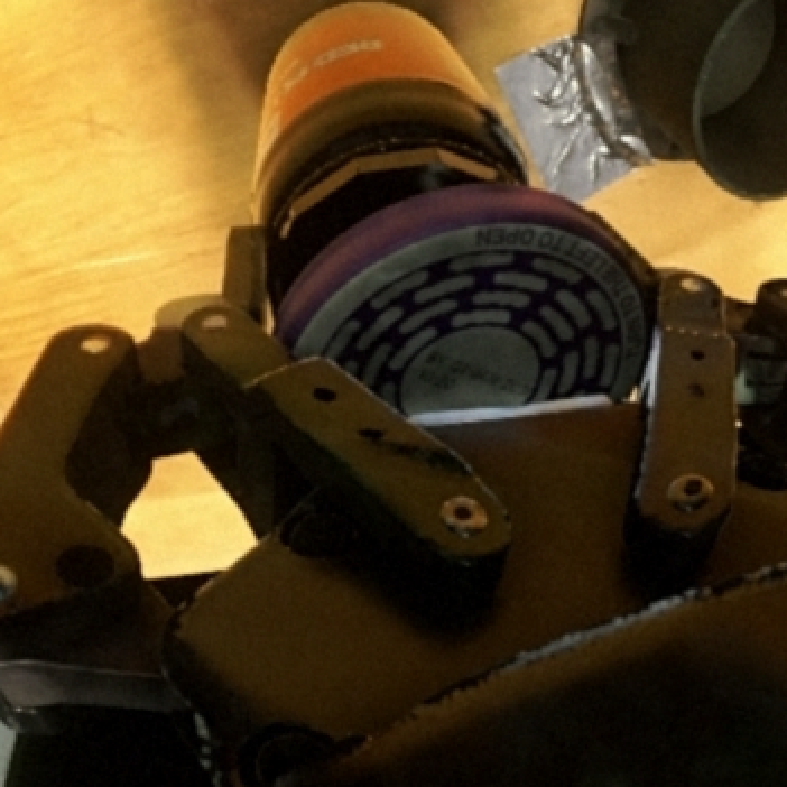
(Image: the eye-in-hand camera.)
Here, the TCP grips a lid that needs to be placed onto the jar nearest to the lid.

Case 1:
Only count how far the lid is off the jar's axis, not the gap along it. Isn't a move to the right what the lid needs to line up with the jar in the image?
No

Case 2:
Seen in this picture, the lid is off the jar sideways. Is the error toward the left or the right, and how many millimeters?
Toward the right, 6 mm

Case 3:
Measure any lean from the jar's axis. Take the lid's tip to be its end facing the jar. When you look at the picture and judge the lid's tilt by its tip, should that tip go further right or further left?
The tip should go further right.

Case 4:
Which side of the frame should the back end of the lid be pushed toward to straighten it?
Left

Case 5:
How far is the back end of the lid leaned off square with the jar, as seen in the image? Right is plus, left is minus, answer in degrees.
3°

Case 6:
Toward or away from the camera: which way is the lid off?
Toward the camera

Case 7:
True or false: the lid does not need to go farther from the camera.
False
